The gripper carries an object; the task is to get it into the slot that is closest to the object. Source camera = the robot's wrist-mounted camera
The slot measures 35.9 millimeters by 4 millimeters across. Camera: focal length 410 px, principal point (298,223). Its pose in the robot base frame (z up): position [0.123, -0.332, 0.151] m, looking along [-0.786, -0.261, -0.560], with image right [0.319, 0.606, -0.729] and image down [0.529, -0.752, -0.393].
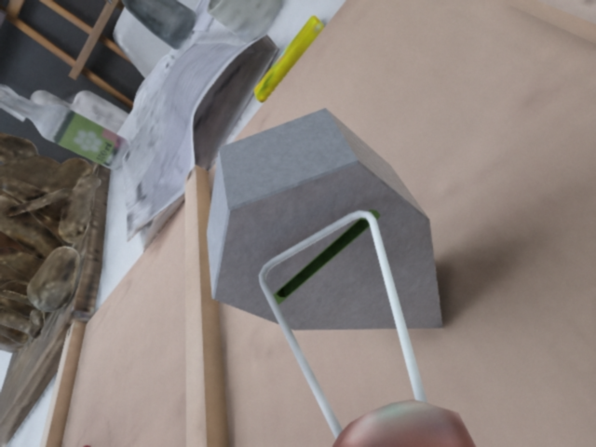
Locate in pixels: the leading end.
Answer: (311,236)
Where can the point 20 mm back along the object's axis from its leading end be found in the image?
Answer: (332,295)
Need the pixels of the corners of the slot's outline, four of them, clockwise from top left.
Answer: (274,294), (362,217), (371,223), (284,298)
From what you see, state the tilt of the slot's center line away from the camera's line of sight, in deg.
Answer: 49
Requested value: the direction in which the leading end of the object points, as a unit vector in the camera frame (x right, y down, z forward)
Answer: [-0.22, -0.63, 0.74]
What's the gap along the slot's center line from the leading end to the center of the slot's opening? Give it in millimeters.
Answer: 2.8 mm
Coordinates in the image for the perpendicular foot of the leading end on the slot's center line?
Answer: (323,267)
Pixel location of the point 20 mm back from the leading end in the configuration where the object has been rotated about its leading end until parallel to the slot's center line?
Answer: (332,295)
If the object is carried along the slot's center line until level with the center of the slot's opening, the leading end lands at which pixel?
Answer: (308,229)
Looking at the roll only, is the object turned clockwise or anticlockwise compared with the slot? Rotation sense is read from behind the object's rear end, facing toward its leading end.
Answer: Clockwise
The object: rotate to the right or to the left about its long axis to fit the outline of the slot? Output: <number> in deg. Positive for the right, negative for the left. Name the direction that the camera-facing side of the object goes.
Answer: -17
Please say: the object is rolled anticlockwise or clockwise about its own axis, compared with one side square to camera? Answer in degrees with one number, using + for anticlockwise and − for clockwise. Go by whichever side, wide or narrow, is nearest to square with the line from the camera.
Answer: 13
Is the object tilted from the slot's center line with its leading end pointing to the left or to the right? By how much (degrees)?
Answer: 0°
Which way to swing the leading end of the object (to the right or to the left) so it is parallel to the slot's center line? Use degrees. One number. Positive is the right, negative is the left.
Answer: 0
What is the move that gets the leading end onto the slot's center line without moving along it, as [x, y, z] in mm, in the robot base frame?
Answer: [-1.1, -6.9, -11.4]
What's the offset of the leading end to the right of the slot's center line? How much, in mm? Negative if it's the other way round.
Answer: -0.3
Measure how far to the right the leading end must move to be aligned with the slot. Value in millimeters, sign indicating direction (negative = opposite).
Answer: 0.3
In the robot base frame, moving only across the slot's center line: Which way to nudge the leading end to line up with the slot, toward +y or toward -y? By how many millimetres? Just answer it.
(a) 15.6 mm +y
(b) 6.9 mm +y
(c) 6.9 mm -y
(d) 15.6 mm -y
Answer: c
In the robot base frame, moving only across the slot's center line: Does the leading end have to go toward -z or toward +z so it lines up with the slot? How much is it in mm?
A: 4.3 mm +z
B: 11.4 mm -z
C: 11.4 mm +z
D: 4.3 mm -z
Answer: B
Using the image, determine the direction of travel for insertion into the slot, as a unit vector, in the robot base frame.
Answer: [-0.99, 0.16, 0.00]
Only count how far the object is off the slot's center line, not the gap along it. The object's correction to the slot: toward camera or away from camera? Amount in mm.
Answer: Away from camera, 13.3 mm.
